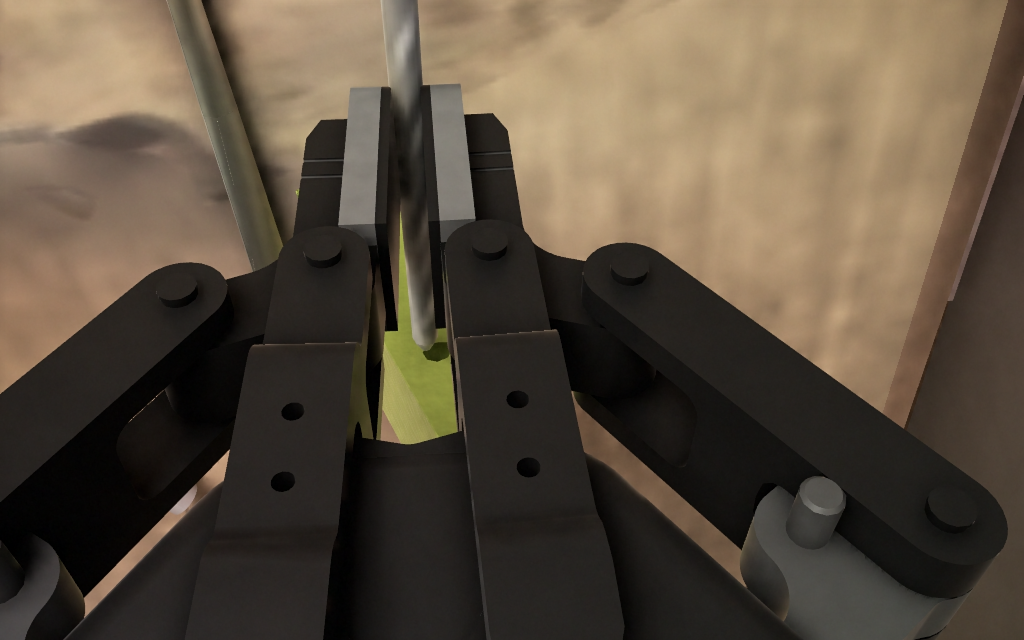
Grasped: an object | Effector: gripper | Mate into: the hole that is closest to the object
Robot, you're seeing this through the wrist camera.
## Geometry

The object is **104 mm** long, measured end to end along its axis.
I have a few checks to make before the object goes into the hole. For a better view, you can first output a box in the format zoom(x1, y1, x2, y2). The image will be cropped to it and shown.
zoom(350, 240, 520, 410)
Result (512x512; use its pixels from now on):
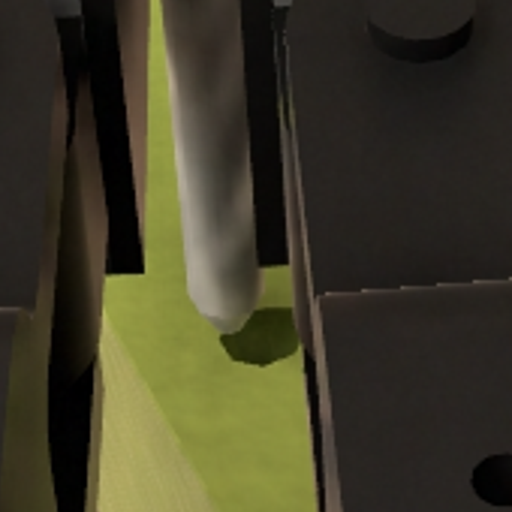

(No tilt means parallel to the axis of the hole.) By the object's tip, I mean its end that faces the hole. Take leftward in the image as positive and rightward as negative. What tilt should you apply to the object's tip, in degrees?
-4.9°

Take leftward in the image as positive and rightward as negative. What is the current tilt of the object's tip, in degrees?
4.9°

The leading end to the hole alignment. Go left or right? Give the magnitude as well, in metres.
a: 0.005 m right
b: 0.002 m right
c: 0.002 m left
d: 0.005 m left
b
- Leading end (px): x=229, y=323
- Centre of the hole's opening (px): x=263, y=334
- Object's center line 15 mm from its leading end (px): x=216, y=164
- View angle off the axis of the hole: 44.5°
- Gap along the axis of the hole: 0.001 m
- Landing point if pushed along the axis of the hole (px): x=231, y=336
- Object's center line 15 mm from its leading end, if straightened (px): x=196, y=165
